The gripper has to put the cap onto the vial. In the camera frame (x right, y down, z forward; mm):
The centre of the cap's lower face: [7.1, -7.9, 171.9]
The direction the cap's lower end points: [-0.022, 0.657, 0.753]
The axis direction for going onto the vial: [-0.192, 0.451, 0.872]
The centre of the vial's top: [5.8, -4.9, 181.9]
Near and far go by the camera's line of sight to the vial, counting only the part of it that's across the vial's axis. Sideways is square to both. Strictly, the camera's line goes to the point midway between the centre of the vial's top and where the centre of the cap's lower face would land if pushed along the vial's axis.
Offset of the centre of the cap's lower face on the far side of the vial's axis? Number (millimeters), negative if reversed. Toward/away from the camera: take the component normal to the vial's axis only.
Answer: -2.0
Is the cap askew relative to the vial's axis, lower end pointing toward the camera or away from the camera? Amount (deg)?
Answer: Toward, 9°
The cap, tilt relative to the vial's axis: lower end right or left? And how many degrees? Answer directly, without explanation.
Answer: Right, 14°
